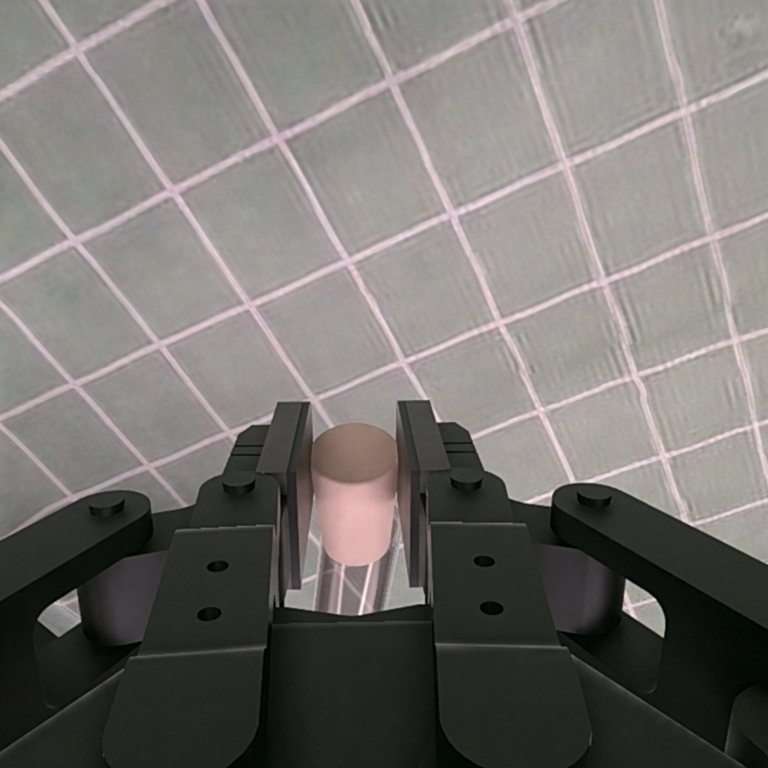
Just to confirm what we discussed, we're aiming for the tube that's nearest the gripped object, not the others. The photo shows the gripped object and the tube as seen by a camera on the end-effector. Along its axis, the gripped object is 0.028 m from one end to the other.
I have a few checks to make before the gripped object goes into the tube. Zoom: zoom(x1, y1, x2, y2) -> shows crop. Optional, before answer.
zoom(220, 400, 460, 640)
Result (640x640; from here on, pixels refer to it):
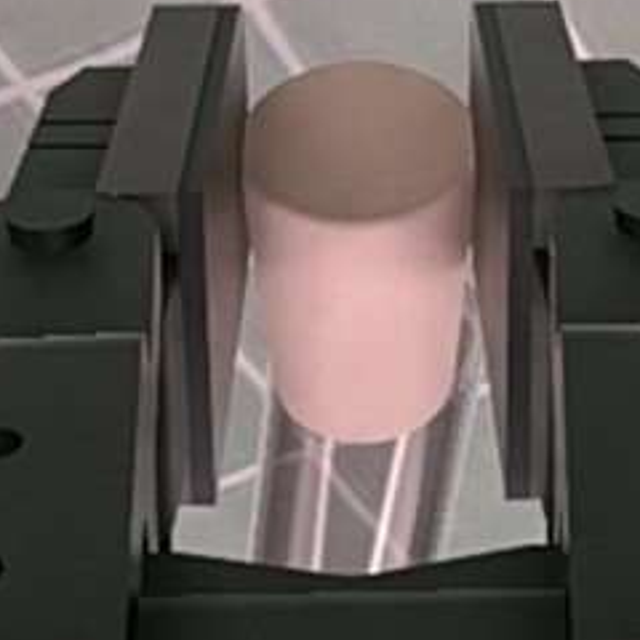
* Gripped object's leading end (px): x=363, y=374
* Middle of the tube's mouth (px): x=382, y=316
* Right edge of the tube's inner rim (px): x=478, y=331
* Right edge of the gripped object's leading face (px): x=454, y=381
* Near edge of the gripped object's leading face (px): x=352, y=447
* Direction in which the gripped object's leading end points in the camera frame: [-0.01, 0.78, 0.62]
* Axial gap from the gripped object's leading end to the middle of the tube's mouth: 1 mm
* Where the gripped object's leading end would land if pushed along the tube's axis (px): x=362, y=383
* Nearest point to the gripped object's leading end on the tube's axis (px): x=384, y=307
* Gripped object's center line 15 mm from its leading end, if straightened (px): x=382, y=251
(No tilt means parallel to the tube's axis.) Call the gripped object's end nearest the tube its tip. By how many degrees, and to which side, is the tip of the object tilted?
7° to the right
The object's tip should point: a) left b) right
a
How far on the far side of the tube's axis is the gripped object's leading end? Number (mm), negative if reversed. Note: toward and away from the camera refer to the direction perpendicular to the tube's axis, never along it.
-8
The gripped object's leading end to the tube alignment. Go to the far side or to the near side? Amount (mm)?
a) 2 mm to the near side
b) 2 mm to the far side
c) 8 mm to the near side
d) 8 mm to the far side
d
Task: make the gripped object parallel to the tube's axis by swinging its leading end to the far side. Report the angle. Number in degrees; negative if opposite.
-2
